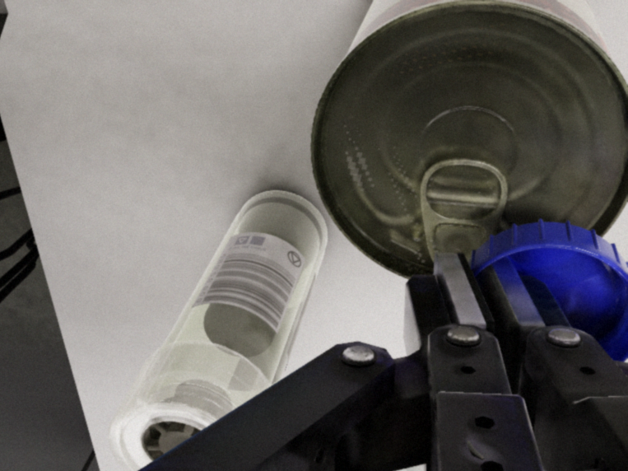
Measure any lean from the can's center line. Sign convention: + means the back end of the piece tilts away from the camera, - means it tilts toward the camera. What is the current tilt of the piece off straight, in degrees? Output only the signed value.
-2.2
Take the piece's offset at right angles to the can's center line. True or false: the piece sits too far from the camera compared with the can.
True
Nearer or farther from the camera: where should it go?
nearer
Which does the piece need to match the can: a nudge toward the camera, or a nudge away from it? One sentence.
It needs a nudge toward the camera.
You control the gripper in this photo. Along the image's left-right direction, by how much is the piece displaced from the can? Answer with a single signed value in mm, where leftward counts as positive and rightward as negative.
-16.4 mm
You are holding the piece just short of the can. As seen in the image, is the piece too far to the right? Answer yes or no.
Yes
